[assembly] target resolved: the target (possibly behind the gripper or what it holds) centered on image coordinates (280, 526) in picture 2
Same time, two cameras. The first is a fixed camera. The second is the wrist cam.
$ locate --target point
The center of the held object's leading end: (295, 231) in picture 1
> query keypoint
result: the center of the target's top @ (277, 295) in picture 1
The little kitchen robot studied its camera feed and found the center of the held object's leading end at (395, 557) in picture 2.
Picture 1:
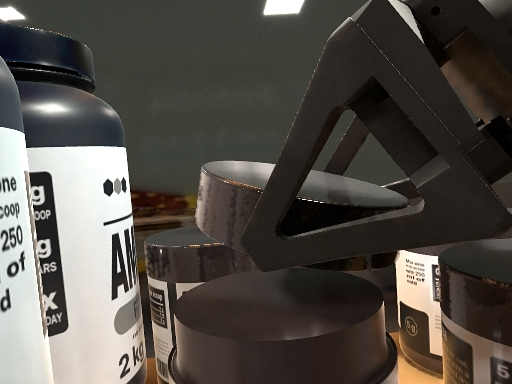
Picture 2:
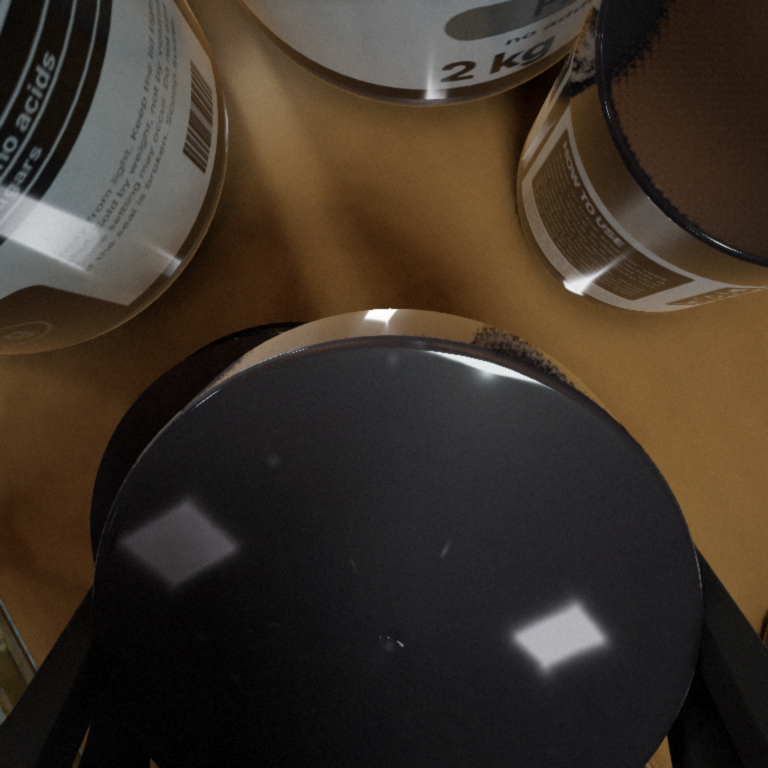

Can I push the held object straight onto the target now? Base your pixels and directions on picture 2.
No. Swing the held object's back end 14 degrees toward the top of the picture, pivoting on its leading end. Move the held object 25 mm to the left. Then guide it straight on.

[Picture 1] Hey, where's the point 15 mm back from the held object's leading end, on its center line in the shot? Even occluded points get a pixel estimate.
(300, 199)

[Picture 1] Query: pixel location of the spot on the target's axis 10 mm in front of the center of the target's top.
(275, 271)

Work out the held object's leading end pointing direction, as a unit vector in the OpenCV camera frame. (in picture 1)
[-0.16, 0.97, 0.19]

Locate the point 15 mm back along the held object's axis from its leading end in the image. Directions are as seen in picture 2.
(394, 603)

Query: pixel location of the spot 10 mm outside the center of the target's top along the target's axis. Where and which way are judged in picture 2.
(271, 537)

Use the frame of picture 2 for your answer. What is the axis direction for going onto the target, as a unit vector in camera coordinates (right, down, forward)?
[0.03, -0.01, 1.00]

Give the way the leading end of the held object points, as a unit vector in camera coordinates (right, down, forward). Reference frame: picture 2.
[0.03, -0.26, 0.96]

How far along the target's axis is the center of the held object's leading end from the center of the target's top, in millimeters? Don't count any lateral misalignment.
22 mm

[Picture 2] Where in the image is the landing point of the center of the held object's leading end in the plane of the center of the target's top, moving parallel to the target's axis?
(397, 531)

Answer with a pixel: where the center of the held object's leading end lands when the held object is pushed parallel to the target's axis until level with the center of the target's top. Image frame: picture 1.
(298, 277)
